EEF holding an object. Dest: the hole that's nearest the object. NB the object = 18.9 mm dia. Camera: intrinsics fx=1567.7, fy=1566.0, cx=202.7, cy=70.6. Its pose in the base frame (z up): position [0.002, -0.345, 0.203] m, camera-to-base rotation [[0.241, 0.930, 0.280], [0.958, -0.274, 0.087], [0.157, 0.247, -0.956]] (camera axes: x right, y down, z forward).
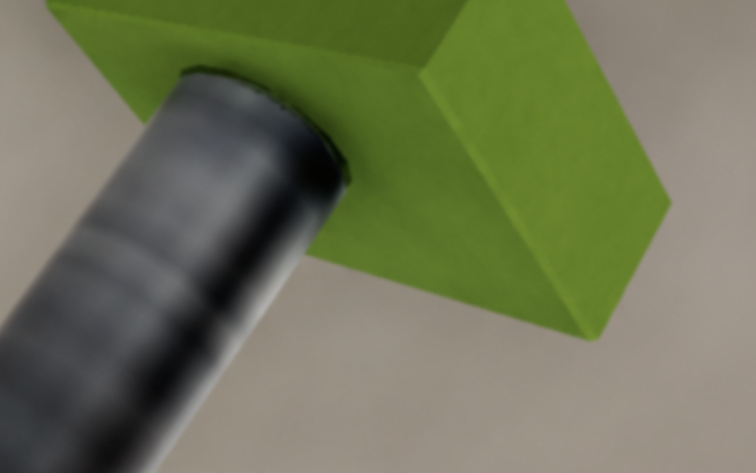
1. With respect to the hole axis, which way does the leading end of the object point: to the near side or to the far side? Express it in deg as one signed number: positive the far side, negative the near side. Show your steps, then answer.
If it were straight, the object would be seen about 69° from end-on
It's seen about 69° from end-on
Its tail end leans 69 - 69 = 0°
=> 0
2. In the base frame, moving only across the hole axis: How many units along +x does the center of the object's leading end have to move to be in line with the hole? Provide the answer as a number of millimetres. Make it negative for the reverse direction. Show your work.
Move right ≈ -0.2 mm, along [0.70, 0.64, 0.32]
Move to the far side ≈ 3.4 mm, along [0.53, -0.17, -0.83]
x: -0.2 × 0.7 + 3.4 × 0.53 = 1.7 mm
=> 1.7
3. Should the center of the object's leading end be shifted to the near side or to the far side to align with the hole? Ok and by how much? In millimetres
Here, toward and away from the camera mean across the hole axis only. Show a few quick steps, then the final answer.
Leading end at (270, 123), hole at (263, 131)
Gap along the axis ≈ 0.2 mm
Pushed straight in, it lands at (272, 121)
Its miss has a component of 12.9 px to the near side
Scale that way ≈ 3.79 px/mm
Offset = 12.9 / 3.79 = 3.4 mm
=> Far side, 3.4 mm
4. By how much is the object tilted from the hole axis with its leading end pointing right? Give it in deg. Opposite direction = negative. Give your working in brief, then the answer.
Leading end at (270, 123)
30 mm back along its center line: (87, 384)
If it were straight, that would be at (92, 387)
The difference has a component of 6.2 px left
At about 11.4 px/mm, that's 6.2 / 11.4 = 0.5 mm
Its tail end leans asin(0.5 / 30) = 1° that way, so its leading end points right
=> 1
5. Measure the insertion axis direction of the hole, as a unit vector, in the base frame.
[-0.47, 0.75, -0.46]
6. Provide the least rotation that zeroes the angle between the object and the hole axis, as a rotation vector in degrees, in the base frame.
[-1, 0, 1]
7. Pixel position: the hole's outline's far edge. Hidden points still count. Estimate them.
(243, 160)
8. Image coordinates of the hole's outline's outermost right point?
(348, 189)
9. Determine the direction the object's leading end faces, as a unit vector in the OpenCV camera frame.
[0.55, -0.75, 0.36]
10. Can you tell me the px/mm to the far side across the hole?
3.7
